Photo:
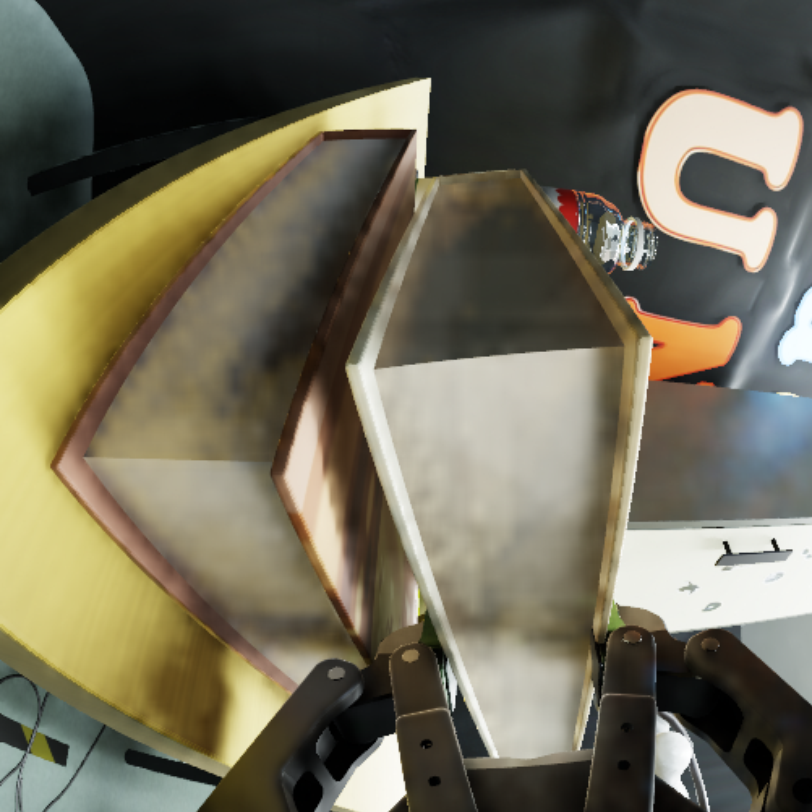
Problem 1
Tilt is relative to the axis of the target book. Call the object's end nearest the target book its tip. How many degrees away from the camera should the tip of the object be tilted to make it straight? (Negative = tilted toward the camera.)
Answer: -7.4°
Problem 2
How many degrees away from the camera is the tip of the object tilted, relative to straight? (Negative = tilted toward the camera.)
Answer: 7.4°
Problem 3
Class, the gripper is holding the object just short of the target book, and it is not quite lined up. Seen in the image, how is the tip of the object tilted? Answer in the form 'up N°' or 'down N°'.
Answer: down 6.2°
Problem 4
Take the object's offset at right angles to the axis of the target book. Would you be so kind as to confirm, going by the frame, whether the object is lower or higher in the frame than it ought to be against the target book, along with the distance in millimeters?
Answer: Lower, 2 mm
